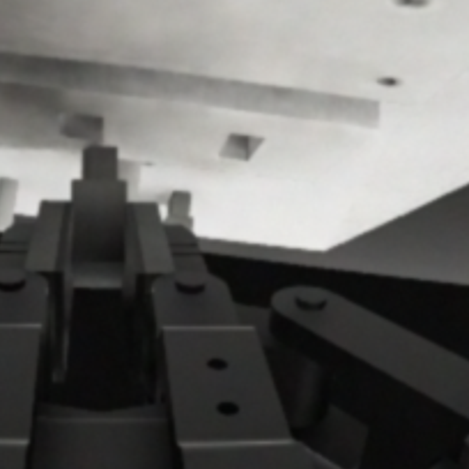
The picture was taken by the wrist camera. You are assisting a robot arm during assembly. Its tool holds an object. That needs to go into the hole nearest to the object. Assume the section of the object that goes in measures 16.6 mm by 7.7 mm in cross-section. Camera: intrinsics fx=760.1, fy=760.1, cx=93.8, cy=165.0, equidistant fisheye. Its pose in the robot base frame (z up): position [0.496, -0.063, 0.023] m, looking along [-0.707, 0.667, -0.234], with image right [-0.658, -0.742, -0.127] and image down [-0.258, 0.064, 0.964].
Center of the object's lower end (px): (99,161)
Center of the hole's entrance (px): (79,127)
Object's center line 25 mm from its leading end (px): (97,268)
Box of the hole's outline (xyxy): [55, 114, 103, 141]
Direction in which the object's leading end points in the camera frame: [0.02, -0.92, 0.40]
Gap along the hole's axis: 7 mm
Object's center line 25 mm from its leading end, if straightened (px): (85,270)
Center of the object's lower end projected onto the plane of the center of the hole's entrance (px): (103,131)

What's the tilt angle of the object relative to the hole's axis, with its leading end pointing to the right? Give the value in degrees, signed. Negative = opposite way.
-6

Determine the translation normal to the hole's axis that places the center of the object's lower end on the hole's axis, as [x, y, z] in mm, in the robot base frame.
[3.7, 3.9, 0.0]

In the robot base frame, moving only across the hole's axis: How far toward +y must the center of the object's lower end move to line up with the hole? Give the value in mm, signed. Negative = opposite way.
4

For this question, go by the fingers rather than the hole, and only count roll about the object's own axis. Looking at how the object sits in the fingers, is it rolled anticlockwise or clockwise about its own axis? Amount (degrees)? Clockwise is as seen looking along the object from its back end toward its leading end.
0°

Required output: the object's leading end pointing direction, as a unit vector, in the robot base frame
[-0.06, 0.20, -0.98]

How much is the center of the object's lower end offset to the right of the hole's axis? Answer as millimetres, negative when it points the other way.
5

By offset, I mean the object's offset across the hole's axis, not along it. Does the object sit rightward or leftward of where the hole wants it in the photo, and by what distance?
Rightward, 5 mm

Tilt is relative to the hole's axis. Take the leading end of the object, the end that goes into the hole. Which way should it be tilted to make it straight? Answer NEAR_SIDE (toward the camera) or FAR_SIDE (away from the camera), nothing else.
NEAR_SIDE

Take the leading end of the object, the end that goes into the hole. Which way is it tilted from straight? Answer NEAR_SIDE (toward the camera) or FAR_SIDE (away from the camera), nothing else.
FAR_SIDE
